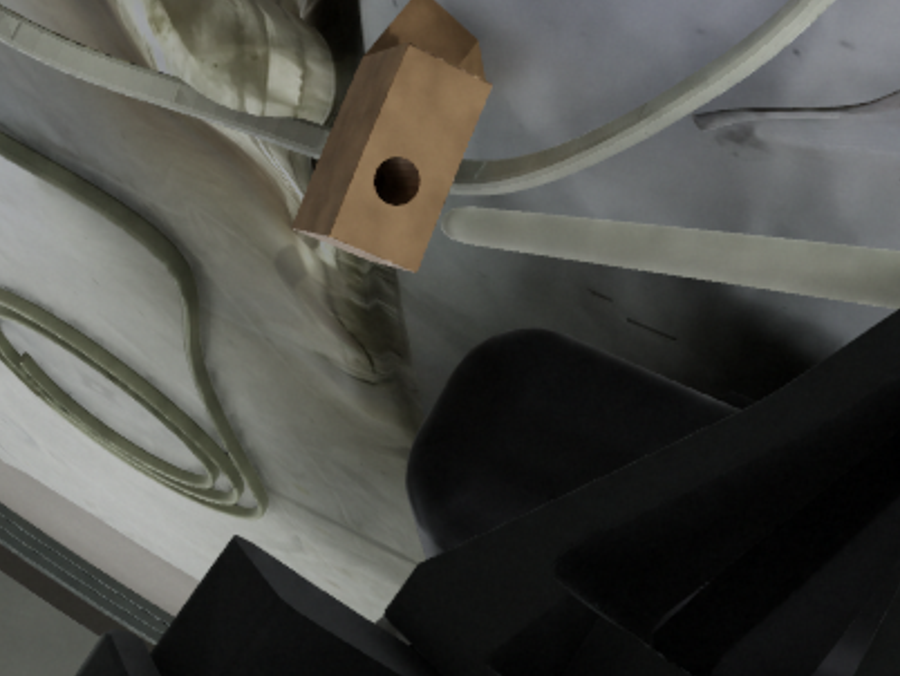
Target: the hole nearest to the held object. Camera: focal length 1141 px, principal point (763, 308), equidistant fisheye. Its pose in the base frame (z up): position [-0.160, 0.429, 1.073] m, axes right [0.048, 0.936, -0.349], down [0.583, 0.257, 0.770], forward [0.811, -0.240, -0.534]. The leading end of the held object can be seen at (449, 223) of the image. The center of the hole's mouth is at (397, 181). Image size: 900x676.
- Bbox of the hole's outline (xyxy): [373, 157, 420, 205]
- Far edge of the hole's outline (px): (420, 183)
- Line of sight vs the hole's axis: 17°
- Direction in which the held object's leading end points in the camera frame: [-0.70, -0.12, 0.71]
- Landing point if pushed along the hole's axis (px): (416, 218)
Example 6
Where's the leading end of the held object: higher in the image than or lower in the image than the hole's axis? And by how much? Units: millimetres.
8 mm lower
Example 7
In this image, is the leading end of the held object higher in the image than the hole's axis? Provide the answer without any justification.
No
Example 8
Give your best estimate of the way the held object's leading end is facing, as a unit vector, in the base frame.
[0.47, -0.85, -0.23]
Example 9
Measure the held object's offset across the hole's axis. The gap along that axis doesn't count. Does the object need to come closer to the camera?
Yes.
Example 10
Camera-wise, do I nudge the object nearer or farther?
nearer
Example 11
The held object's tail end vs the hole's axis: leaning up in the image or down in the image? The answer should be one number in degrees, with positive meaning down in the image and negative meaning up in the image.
0
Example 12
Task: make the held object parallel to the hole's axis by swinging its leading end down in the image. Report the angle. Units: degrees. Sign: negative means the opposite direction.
0
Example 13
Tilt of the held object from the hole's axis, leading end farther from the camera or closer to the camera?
Closer
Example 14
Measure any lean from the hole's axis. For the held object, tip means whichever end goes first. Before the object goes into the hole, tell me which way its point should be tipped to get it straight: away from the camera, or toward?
Away
